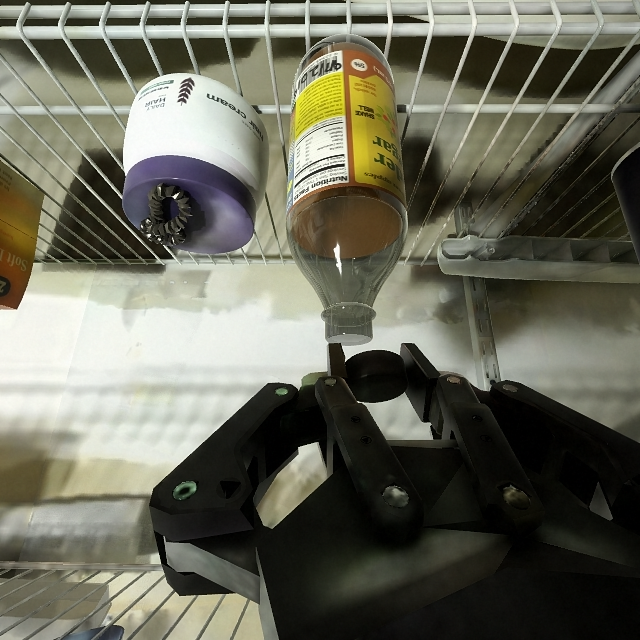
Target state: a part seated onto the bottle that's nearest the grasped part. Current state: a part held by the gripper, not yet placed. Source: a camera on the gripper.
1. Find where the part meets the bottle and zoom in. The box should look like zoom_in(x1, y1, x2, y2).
zoom_in(280, 260, 430, 410)
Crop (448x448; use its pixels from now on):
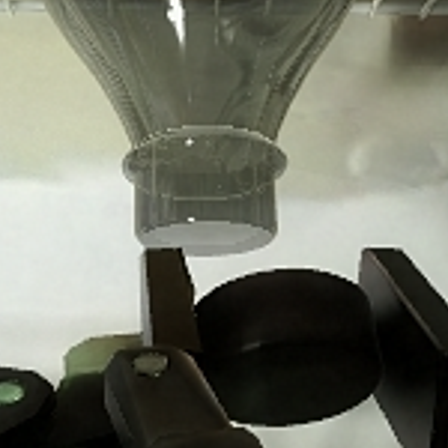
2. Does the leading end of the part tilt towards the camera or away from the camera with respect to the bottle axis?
Away
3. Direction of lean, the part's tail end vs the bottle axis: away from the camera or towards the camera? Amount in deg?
20° towards
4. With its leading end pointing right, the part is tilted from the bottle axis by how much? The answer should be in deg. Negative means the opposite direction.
-5
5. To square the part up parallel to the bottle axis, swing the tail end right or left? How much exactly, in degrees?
5° left
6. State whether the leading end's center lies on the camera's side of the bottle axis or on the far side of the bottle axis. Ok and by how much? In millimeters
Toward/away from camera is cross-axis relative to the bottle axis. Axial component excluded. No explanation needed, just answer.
1.7 mm to the camera's side
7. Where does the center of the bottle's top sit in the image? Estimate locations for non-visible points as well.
(204, 241)
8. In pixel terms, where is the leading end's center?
(278, 318)
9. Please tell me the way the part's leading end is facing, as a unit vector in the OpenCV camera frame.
[-0.02, -0.77, 0.64]
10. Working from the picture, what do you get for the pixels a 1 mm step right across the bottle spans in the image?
5.8
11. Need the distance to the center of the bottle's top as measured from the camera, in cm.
17.0 cm
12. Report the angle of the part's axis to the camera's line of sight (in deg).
59
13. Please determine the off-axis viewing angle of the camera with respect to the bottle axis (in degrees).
75
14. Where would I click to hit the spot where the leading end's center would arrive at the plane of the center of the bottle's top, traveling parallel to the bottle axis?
(275, 237)
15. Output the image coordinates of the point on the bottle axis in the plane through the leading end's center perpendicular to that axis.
(205, 320)
